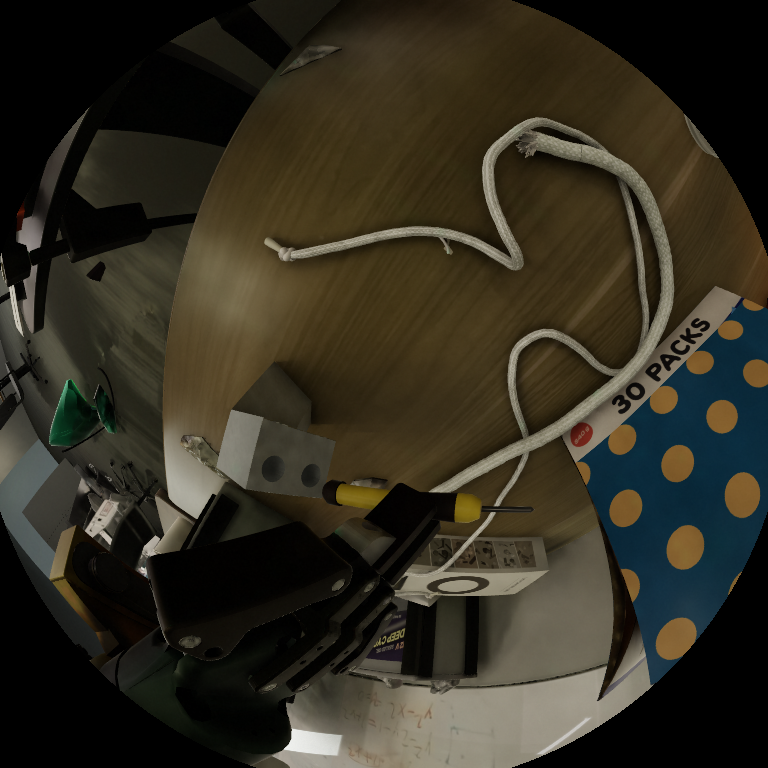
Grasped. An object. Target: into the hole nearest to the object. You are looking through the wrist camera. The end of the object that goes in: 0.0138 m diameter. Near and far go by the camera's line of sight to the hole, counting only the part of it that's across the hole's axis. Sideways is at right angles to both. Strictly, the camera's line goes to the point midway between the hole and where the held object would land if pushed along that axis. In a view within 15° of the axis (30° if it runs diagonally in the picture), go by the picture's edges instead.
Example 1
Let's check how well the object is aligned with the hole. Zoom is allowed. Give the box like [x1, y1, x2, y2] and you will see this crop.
[220, 400, 390, 570]
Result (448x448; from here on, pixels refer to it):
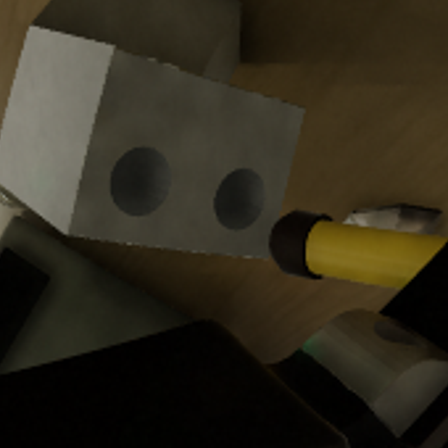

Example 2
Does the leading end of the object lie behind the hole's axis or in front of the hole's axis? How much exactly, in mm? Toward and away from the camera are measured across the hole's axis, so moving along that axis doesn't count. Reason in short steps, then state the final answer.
Leading end at (282, 240), hole at (240, 199)
Gap along the axis ≈ 22.8 mm
Pushed straight in, it lands at (217, 212)
Its miss has a component of 16.8 px toward the viewer
Scale that way ≈ 3.32 px/mm
Offset = 16.8 / 3.32 = 5.1 mm
Answer: in front, 5.1 mm

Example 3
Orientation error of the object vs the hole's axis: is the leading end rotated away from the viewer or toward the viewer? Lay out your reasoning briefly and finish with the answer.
Leading end at (282, 240)
30 mm back along its center line: (416, 262)
If it were straight, that would be at (394, 283)
The difference has a component of 18.1 px away from the viewer
At about 3.16 px/mm, that's 18.1 / 3.16 = 5.7 mm
Its rear end leans asin(5.7 / 30) = 11° that way, so its leading end points toward the viewer
Answer: toward

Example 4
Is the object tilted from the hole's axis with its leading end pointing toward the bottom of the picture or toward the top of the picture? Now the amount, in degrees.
down, 10 degrees

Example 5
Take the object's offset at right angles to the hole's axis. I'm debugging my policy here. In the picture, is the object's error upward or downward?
Downward

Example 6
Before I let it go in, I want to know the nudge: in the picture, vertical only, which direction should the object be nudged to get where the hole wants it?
Up
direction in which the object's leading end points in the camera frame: [-0.92, 0.03, 0.39]
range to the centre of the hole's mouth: 17.5 cm
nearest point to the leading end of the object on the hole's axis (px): (306, 225)
